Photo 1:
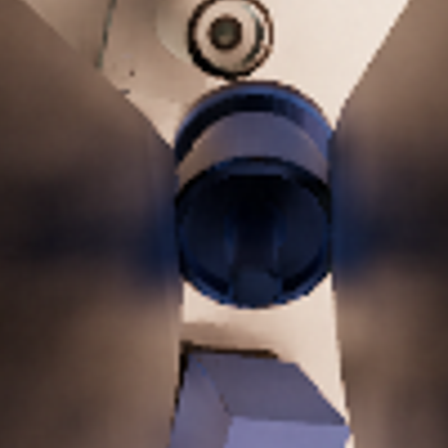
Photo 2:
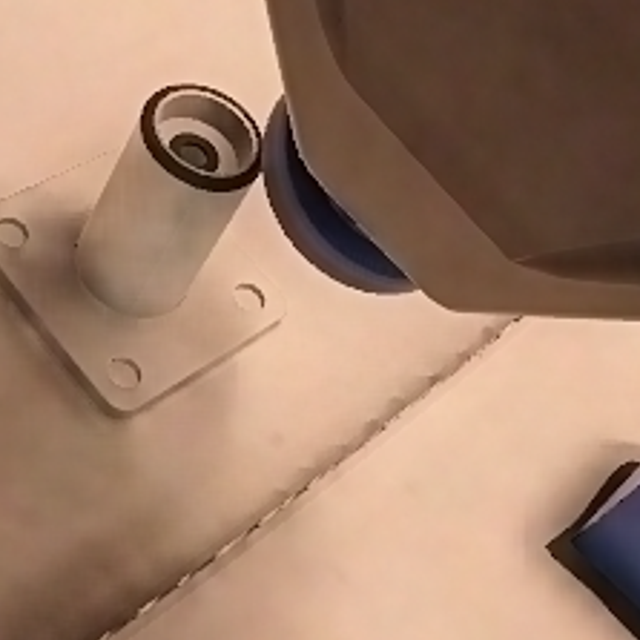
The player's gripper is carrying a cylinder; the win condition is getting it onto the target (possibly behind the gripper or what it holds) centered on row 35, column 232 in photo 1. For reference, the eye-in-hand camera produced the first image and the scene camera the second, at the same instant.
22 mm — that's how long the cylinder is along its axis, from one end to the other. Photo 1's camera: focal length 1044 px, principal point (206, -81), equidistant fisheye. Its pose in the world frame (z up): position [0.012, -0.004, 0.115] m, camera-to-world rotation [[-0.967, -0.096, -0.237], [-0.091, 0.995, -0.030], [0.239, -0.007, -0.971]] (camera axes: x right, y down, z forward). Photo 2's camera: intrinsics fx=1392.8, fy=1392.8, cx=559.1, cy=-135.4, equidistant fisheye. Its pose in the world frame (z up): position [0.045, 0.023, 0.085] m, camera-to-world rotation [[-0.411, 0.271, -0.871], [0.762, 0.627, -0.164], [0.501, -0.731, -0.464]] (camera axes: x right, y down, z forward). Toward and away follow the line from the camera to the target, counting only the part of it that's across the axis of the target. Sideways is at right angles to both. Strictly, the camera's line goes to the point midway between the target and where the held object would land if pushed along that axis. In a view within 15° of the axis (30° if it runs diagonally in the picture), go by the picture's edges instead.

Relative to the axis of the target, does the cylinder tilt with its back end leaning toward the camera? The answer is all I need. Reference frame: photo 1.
Yes
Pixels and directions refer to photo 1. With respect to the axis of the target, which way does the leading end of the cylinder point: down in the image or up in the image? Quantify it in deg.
18.8° up
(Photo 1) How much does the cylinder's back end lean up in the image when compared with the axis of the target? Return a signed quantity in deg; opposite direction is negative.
-18.8
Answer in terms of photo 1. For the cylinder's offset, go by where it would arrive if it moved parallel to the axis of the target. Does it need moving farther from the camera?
No.
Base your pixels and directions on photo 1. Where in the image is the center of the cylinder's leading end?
(254, 153)
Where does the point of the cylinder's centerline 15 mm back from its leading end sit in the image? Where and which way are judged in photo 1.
(254, 236)
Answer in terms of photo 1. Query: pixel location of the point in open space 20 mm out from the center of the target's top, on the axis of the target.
(303, 63)
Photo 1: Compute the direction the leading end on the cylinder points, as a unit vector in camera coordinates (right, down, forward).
[0.04, -0.21, 0.98]
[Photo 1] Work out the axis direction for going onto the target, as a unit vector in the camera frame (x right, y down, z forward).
[-0.24, 0.01, 0.97]
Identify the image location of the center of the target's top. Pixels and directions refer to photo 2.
(206, 132)
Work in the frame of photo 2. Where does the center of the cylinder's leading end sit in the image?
(372, 177)
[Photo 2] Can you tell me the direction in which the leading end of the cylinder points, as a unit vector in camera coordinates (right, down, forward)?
[-0.55, 0.47, 0.69]
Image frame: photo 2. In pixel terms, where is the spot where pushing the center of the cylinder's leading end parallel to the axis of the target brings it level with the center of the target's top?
(336, 227)
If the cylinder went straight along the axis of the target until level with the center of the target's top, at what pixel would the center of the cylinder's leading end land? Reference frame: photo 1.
(238, 141)
